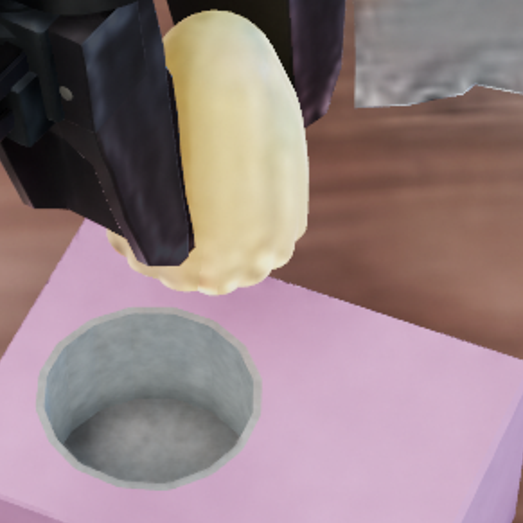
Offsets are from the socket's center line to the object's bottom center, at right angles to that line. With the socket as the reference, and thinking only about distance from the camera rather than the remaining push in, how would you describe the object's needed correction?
Closer to the camera

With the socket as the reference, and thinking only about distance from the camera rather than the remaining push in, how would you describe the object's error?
Further from the camera than the target

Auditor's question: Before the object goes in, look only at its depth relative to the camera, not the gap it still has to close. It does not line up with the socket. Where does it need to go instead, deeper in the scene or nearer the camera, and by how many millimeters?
Nearer the camera, 12 mm

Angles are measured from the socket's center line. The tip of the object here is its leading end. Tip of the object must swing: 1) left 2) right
2

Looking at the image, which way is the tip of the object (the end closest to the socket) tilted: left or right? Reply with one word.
left

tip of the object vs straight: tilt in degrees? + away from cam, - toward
+3°

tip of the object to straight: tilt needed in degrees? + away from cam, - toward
-3°

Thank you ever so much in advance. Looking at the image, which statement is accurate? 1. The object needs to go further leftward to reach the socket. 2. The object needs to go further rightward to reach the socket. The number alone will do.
1

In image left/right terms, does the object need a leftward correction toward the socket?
Yes

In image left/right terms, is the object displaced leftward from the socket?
No
